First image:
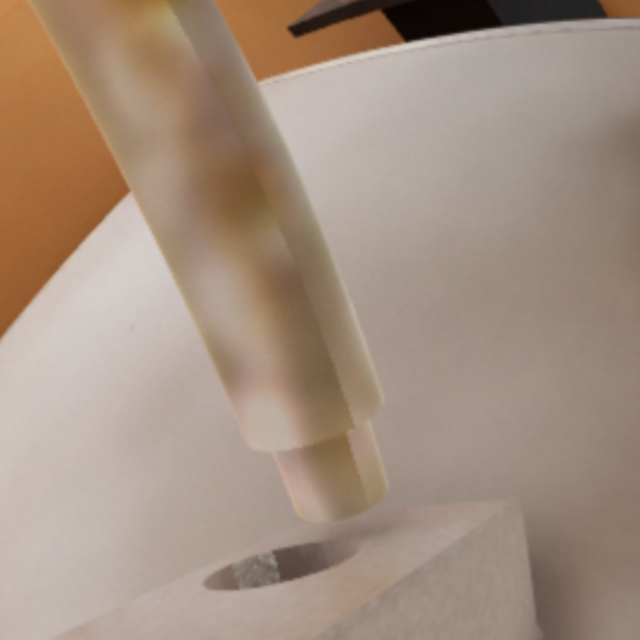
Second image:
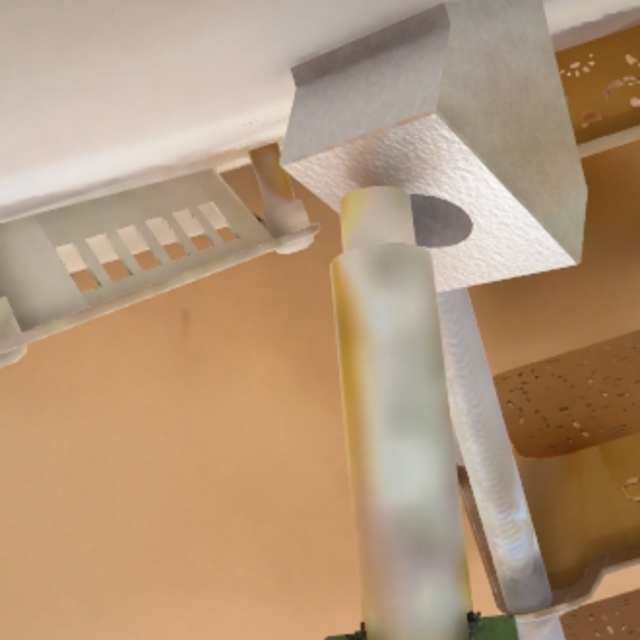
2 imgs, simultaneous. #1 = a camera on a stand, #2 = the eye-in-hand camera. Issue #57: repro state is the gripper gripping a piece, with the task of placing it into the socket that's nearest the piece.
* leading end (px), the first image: (342,497)
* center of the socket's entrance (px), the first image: (280,563)
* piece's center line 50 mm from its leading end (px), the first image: (198,146)
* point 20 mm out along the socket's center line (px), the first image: (238,404)
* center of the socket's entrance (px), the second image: (423,222)
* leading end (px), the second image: (374,200)
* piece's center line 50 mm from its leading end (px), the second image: (401,464)
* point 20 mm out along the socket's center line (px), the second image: (409,310)
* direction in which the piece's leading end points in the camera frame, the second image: [-0.10, -0.98, 0.17]
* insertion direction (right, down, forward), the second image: [0.16, -0.93, 0.34]
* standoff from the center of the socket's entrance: 4.6 mm
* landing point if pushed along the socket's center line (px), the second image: (378,180)
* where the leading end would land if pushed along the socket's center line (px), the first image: (349,529)
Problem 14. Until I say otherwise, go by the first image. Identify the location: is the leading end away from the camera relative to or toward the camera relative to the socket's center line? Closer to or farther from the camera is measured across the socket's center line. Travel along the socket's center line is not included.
away
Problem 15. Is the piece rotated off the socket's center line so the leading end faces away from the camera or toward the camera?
away
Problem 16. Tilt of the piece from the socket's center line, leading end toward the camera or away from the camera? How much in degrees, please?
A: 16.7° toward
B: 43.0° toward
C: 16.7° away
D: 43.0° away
C
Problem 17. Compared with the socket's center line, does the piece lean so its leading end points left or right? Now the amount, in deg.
right, 5.7°
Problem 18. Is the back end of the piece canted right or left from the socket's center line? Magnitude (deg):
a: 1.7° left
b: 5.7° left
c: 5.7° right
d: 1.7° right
b
